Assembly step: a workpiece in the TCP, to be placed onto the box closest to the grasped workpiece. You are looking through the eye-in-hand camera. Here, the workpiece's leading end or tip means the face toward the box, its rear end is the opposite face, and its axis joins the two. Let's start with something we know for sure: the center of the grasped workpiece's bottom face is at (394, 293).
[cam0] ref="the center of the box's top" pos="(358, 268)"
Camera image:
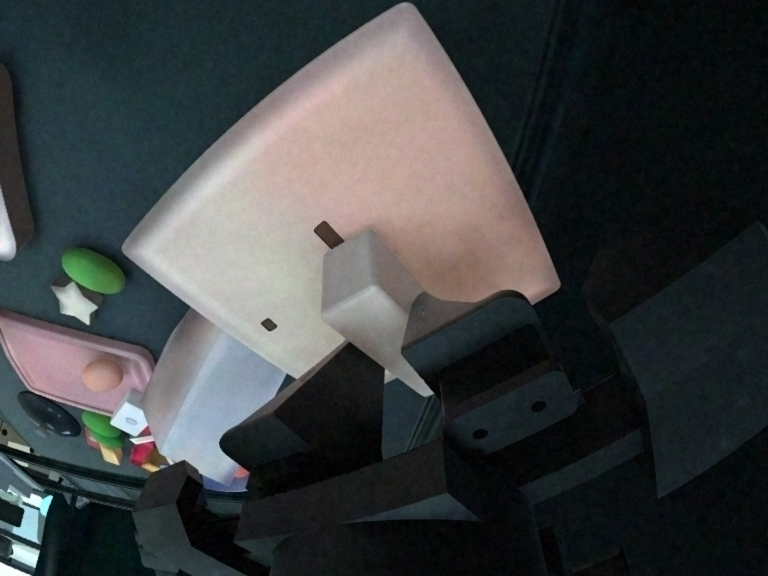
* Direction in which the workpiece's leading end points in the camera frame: [-0.13, -0.66, 0.74]
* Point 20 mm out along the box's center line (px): (361, 299)
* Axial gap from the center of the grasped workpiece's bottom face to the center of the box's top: 6 mm
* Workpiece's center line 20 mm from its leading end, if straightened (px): (401, 325)
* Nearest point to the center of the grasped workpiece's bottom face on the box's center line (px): (359, 276)
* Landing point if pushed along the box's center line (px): (392, 285)

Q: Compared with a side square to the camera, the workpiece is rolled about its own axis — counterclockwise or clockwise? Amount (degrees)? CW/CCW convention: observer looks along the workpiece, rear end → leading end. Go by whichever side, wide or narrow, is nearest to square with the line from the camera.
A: Counterclockwise, 24°

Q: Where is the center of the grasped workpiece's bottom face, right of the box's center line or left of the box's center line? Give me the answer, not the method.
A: Right

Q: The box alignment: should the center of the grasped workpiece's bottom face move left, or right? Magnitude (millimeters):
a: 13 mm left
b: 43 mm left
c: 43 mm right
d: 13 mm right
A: a

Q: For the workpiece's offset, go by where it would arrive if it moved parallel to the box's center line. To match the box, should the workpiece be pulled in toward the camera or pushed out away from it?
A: Pulled in

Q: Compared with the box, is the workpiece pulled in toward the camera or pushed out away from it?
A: Pushed out

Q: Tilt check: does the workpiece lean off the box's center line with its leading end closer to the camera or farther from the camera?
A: Closer
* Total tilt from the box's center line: 2°
